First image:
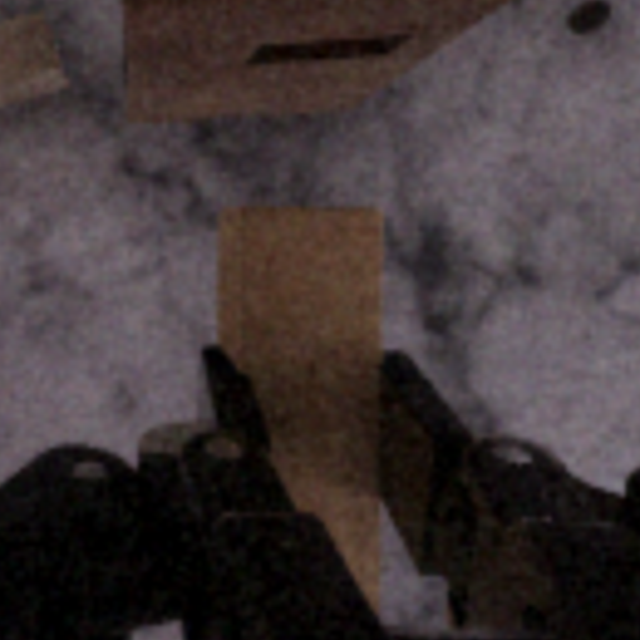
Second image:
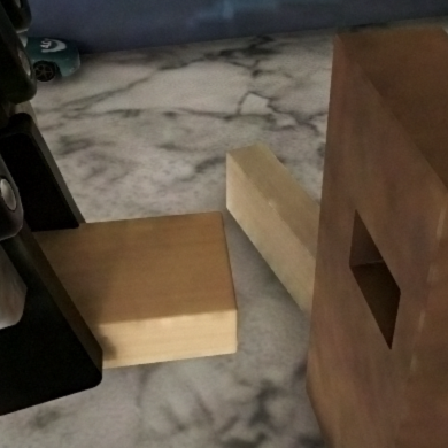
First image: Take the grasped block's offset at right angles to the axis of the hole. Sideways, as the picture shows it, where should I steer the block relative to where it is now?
Further right

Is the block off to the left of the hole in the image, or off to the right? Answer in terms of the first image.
It's off to the left.

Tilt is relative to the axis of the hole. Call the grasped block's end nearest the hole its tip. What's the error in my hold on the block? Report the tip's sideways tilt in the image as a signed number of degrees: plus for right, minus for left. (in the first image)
4.3°

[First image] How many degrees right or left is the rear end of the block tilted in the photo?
4.3° left.
